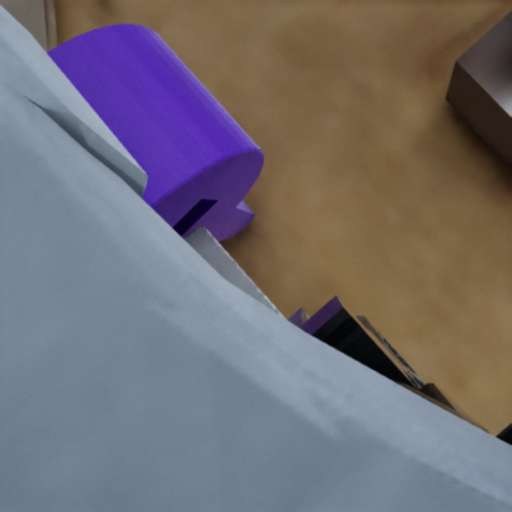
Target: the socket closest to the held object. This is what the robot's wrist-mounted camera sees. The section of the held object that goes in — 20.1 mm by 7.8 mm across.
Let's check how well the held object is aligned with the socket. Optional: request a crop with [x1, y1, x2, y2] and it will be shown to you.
[40, 170, 230, 360]
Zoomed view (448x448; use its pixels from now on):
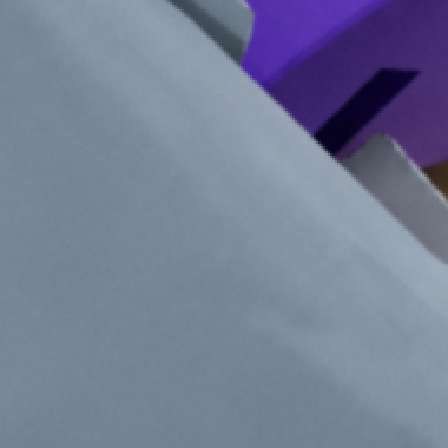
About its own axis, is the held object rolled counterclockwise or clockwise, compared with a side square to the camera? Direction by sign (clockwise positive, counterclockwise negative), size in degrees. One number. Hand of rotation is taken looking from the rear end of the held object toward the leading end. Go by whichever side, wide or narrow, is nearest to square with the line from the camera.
-7
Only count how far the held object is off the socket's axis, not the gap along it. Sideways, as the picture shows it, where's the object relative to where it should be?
Too far left
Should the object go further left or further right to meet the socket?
right
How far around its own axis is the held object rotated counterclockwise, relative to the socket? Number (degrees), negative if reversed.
-13
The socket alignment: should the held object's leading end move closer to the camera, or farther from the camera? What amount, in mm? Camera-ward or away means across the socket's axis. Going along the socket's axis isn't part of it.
2.6 mm closer
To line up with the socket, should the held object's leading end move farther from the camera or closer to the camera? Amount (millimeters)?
2.6 mm closer
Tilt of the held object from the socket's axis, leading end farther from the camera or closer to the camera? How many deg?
4° farther
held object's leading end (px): (317, 191)
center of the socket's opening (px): (321, 148)
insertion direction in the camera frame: [-0.65, -0.75, 0.12]
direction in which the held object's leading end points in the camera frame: [-0.65, -0.74, 0.18]
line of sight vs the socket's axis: 76°
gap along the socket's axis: 2.8 mm
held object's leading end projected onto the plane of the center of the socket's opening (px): (301, 172)
